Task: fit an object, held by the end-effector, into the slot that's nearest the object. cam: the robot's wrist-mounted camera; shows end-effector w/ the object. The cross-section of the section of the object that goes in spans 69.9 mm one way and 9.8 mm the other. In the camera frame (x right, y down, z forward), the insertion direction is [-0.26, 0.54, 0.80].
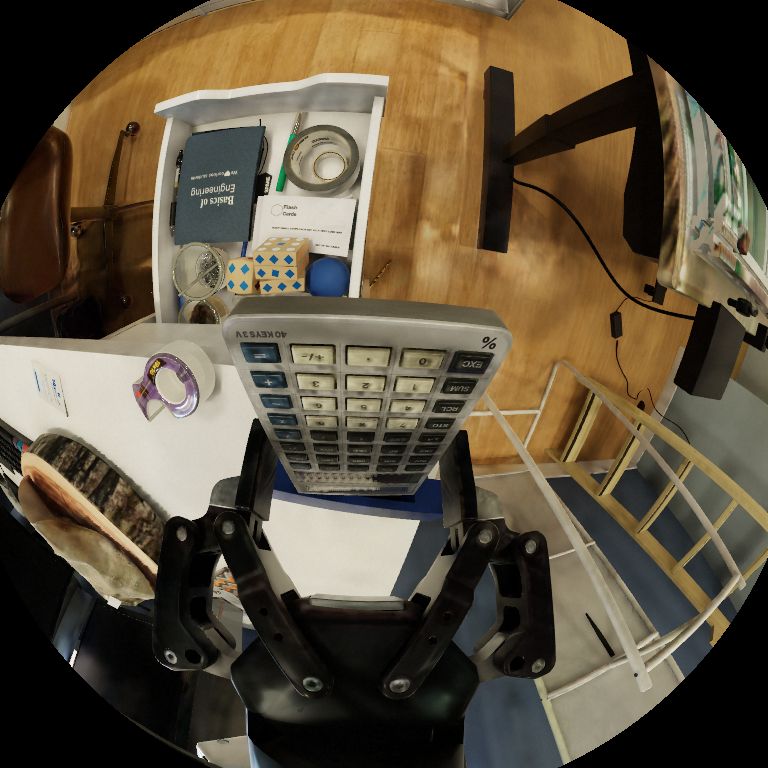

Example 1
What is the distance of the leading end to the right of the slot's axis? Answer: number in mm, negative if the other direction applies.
-4.4
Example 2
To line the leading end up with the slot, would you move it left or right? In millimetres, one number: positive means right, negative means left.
4.4
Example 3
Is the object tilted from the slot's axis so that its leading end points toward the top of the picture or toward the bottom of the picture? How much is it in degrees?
3° down
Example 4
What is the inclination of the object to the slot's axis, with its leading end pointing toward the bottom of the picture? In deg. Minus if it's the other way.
3
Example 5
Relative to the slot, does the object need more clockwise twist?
Yes.
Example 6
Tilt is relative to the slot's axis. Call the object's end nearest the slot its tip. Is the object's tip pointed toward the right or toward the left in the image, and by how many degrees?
Toward the right, 9°
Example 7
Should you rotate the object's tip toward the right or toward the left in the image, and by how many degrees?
Toward the left, 9°
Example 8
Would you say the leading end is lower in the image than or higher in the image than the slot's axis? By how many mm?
2.0 mm lower
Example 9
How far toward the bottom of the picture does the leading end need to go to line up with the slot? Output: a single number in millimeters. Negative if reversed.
-2.0
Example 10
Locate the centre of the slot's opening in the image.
[361, 487]
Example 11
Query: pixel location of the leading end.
[356, 488]
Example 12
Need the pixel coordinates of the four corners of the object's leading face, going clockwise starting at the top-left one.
[299, 479], [412, 480], [413, 494], [298, 493]
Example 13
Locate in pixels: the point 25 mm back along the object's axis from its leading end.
[357, 475]
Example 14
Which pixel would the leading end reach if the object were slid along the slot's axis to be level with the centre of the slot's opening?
[354, 490]
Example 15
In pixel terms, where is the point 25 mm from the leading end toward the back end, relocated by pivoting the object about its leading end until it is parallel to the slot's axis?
[364, 477]
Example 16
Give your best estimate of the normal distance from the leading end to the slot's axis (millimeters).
4.9
